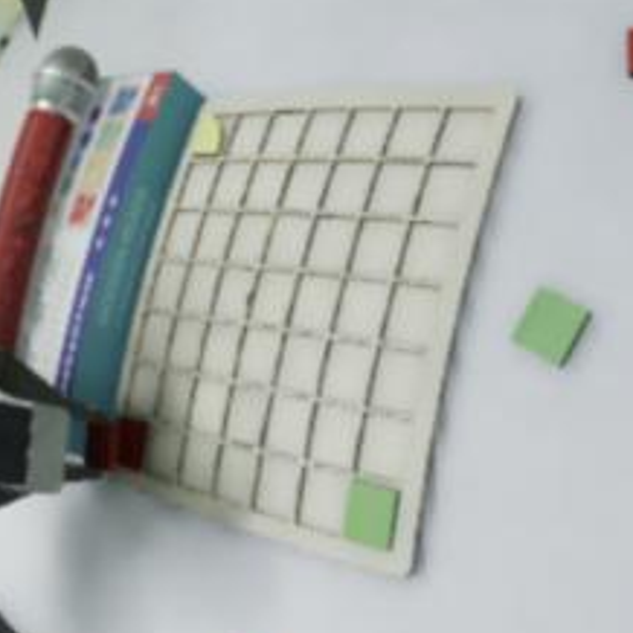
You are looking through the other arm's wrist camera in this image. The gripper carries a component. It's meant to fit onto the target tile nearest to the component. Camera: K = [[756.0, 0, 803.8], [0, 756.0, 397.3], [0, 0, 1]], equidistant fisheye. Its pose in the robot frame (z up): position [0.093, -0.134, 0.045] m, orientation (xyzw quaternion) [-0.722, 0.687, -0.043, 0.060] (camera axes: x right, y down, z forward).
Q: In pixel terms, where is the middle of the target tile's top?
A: (128, 442)

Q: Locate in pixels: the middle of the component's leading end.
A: (104, 446)

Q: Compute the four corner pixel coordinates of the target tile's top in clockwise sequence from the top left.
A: (119, 415), (144, 422), (138, 470), (112, 462)

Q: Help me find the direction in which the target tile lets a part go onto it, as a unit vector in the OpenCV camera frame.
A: [0.02, 0.15, 0.99]

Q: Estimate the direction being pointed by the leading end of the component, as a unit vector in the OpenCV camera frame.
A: [-0.01, 0.14, 0.99]

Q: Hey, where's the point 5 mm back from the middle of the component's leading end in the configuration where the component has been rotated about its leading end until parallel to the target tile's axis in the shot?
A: (97, 445)

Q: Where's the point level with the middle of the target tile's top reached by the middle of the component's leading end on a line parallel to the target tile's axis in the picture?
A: (120, 448)

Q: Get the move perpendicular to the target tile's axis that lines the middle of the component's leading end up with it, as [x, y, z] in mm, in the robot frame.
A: [3.7, -7.0, 0.0]

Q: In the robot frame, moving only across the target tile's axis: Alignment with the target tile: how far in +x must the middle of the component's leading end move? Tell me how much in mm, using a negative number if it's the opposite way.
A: +4

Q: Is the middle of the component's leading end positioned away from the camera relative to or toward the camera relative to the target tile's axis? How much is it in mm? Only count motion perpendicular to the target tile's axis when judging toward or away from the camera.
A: Unclear from this view: somewhere between 2 mm away and 15 mm away. A closer look or another angle would help.

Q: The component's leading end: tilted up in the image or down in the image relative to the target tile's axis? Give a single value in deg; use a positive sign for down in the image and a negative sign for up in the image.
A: 0

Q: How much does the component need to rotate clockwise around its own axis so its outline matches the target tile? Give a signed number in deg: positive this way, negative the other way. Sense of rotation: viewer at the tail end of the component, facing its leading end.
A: +5

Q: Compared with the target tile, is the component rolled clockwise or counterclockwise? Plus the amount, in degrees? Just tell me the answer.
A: Counterclockwise, 5°

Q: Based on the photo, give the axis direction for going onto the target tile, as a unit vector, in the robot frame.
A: [0.00, 0.00, -1.00]
